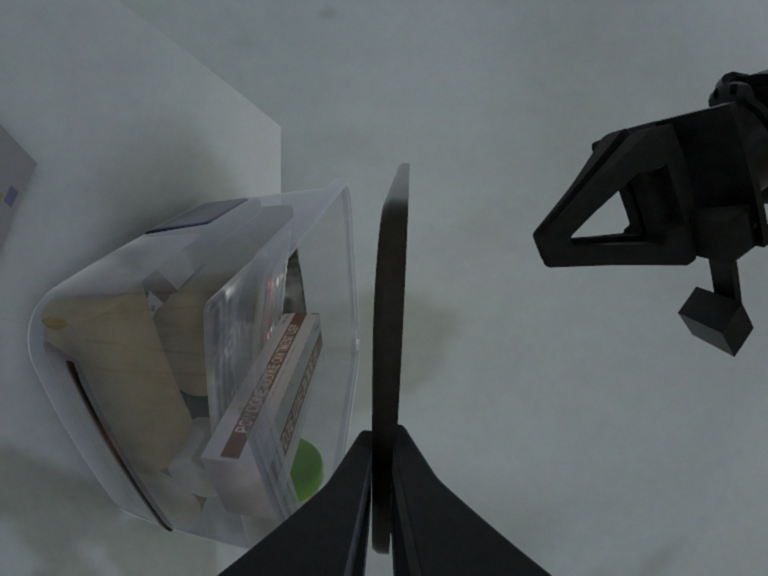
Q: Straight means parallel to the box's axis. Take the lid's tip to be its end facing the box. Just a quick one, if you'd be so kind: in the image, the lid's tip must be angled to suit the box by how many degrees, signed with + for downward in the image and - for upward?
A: +3.5°
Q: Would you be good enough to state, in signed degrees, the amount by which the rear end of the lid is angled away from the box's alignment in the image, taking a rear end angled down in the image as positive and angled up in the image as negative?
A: +3.5°
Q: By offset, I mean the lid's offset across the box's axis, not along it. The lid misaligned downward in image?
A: No
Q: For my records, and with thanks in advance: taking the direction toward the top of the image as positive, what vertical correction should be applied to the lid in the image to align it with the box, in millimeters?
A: -10.9 mm
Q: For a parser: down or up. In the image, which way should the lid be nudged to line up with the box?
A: down
